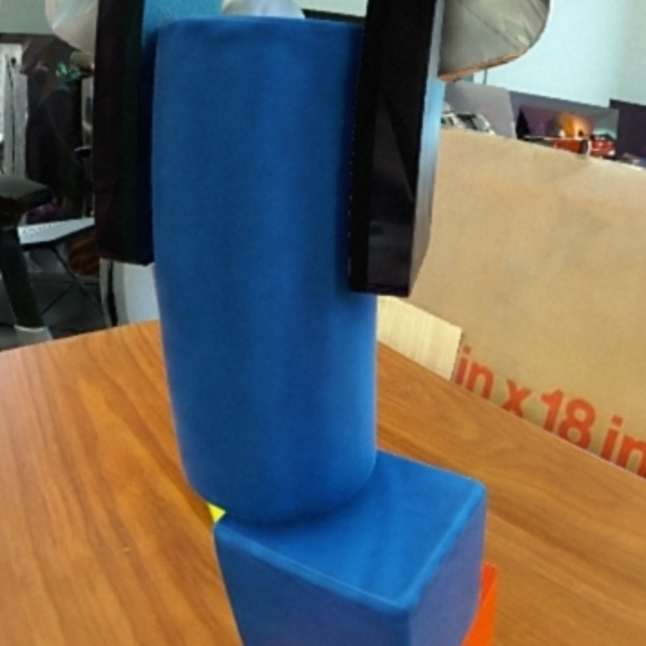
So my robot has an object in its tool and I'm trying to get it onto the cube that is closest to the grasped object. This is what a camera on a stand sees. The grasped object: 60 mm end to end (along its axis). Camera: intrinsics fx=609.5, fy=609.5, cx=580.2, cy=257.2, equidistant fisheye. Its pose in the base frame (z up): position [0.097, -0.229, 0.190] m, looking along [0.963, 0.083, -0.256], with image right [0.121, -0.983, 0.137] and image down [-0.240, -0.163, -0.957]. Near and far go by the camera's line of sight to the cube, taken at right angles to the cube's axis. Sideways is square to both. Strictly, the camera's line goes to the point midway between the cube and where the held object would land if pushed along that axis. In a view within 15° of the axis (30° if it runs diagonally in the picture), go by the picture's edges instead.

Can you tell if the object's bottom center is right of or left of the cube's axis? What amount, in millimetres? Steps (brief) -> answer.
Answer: Bottom at (279, 456), cube at (353, 503)
Gap along the axis ≈ 0.7 mm
Pushed straight on, it lands at (279, 460)
Its miss has a component of 69.3 px left
Scale that way ≈ 6.8 px/mm
Offset = 69.3 / 6.8 = 10.2 mm
Final answer: left, 10.2 mm
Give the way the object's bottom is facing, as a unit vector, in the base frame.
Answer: [0.02, 0.01, -1.00]
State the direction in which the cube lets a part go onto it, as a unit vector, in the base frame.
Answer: [0.00, 0.00, -1.00]
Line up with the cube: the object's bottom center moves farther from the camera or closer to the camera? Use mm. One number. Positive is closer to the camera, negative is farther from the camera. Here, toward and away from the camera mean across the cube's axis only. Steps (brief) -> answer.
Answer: Bottom at (279, 456), cube at (353, 503)
Gap along the axis ≈ 0.7 mm
Pushed straight on, it lands at (279, 460)
Its miss has a component of 46.6 px farther from the camera
Scale that way ≈ 4.18 px/mm
Offset = 46.6 / 4.18 = 11.1 mm
Final answer: 11.1
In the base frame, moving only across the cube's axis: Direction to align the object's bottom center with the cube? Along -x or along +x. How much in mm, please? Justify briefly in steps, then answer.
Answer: Move right ≈ 10.2 mm, along [0.53, -0.85, 0.00]
Move farther from the camera ≈ -11.1 mm, along [0.85, 0.53, 0.00]
x: 10.2 × 0.53 + -11.1 × 0.85 = -4.0 mm
Final answer: -x, 4.0 mm
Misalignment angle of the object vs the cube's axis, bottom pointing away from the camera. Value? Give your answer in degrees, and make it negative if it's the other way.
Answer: 1
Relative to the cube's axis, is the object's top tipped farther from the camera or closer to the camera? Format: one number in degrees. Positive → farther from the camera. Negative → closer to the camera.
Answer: -1
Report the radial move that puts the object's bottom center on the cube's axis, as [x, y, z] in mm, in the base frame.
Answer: [-4.1, -14.5, 0.0]
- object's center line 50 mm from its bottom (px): (270, 107)
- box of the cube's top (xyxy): [203, 425, 490, 613]
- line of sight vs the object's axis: 54 degrees
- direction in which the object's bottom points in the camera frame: [-0.14, 0.95, 0.28]
